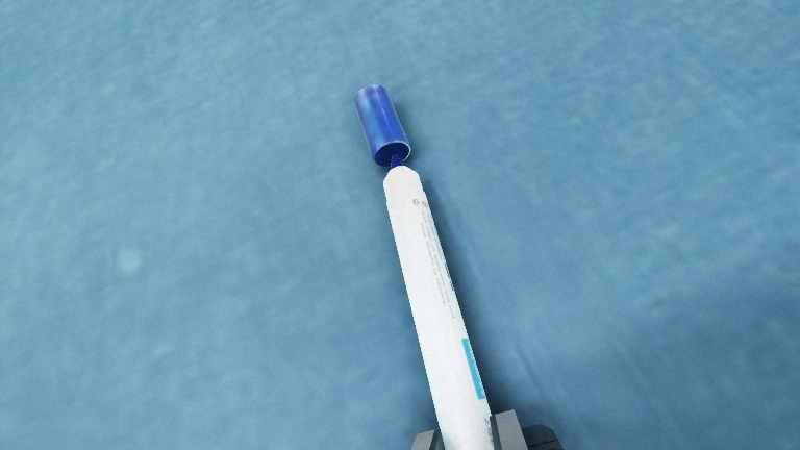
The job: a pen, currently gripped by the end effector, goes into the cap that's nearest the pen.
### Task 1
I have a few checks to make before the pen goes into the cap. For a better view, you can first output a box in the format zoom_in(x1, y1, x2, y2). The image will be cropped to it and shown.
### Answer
zoom_in(330, 120, 450, 240)
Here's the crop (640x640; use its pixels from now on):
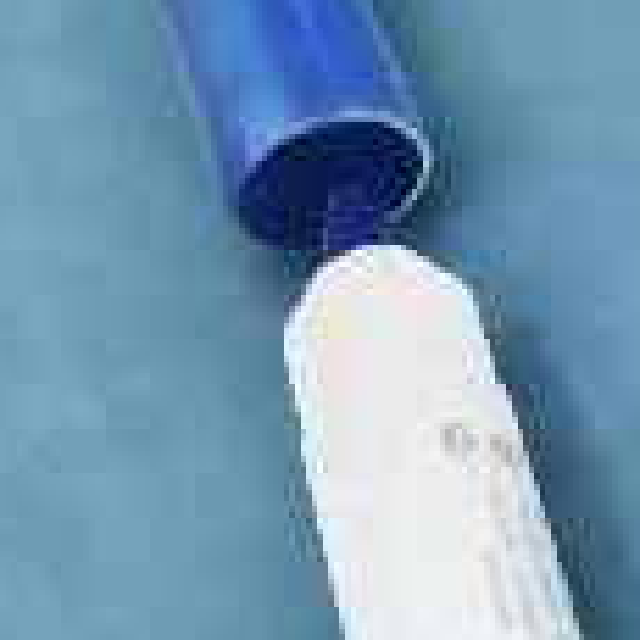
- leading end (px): (343, 193)
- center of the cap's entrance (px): (330, 187)
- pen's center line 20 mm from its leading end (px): (405, 425)
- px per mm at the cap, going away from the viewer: 8.4
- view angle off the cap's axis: 54°
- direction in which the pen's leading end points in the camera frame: [-0.21, -0.85, 0.49]
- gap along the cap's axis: 0.9 mm
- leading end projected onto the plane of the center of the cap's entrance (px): (339, 183)
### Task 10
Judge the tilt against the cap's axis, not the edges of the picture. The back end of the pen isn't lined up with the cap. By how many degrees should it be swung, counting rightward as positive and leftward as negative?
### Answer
+4°
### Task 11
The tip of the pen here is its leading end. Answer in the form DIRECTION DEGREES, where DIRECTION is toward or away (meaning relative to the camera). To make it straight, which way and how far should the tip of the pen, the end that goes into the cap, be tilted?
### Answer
toward 3
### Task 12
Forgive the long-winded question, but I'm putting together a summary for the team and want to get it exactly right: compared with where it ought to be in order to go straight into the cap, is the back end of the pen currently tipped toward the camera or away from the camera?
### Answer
Toward
